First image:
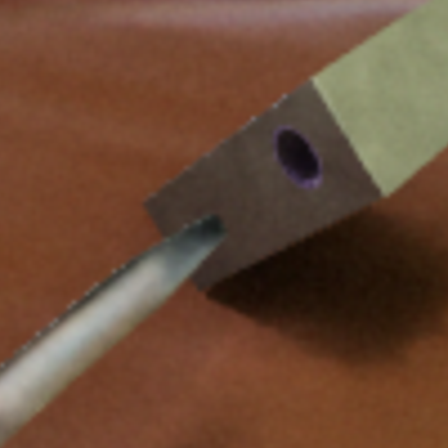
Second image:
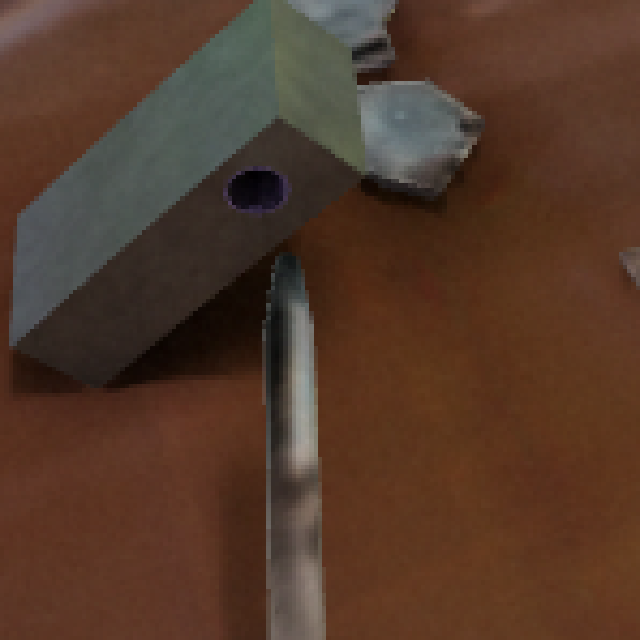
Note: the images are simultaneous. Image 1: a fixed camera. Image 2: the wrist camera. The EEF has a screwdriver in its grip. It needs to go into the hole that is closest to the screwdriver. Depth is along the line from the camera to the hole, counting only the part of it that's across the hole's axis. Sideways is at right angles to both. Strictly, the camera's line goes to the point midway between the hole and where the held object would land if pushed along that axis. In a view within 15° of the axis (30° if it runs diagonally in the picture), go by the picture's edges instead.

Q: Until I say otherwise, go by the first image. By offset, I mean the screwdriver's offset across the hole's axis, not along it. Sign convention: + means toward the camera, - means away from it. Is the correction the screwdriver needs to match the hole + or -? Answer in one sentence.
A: The correction is -.
